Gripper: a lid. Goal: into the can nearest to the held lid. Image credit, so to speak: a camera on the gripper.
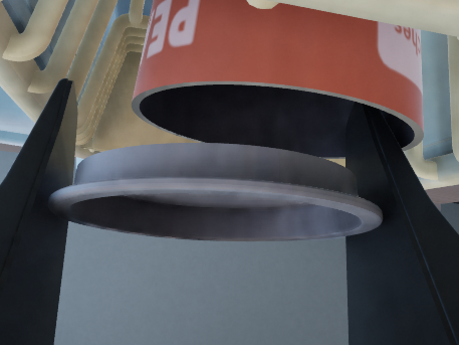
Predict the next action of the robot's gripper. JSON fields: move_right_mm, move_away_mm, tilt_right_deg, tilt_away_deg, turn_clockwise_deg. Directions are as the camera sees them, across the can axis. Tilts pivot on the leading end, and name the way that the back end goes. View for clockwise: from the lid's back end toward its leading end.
{"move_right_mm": 10.7, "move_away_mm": 0.5, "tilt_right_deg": -6, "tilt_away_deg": 5, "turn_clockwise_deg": 0}
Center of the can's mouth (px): [271, 126]
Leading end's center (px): [215, 180]
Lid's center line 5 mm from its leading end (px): [214, 204]
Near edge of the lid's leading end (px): [210, 141]
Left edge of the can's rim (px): [140, 109]
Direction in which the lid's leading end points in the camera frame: [0.04, -0.90, 0.44]
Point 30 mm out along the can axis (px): [256, 272]
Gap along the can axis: 13 mm
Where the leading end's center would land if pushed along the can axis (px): [223, 119]
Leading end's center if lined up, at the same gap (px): [265, 188]
